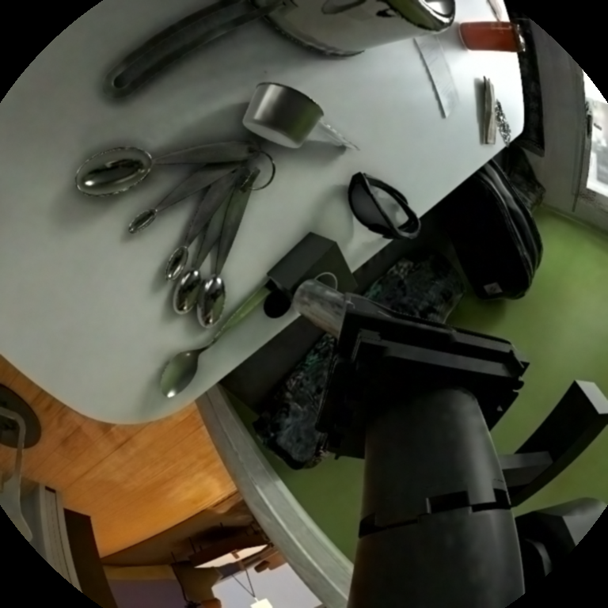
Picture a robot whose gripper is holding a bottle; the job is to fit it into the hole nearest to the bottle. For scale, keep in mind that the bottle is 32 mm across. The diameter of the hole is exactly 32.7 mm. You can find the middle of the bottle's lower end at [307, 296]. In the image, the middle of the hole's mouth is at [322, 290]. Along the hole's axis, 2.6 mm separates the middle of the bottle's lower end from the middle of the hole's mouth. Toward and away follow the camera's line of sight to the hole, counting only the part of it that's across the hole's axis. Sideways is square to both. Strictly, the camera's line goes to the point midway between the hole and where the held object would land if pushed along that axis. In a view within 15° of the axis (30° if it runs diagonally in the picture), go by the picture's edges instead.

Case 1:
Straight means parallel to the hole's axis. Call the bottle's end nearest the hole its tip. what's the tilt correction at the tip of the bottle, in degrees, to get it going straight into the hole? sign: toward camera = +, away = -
-5°
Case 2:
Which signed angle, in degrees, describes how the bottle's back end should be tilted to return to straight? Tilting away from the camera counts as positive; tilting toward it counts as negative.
-5°
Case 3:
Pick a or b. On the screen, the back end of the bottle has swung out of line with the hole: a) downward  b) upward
b
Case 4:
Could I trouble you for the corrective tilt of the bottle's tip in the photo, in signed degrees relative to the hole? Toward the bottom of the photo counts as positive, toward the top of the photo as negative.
-3°
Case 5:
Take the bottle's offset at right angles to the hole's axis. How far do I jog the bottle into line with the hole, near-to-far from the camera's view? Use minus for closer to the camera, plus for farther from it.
+15.2 mm
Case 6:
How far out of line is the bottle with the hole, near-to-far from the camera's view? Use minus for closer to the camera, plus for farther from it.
-15.2 mm
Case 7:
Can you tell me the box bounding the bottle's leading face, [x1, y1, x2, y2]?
[292, 279, 320, 312]
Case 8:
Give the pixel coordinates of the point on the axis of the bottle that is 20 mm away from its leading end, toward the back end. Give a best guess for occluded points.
[323, 306]
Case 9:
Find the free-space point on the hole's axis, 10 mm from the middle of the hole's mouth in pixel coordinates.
[329, 295]
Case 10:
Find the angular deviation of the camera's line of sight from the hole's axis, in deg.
48
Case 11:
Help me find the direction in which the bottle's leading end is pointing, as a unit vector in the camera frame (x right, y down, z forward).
[-0.66, -0.42, 0.63]
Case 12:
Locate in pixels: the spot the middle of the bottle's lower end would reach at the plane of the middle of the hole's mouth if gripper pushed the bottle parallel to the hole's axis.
[305, 295]
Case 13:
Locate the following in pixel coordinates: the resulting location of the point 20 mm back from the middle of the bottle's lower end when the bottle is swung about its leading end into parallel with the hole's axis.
[321, 306]
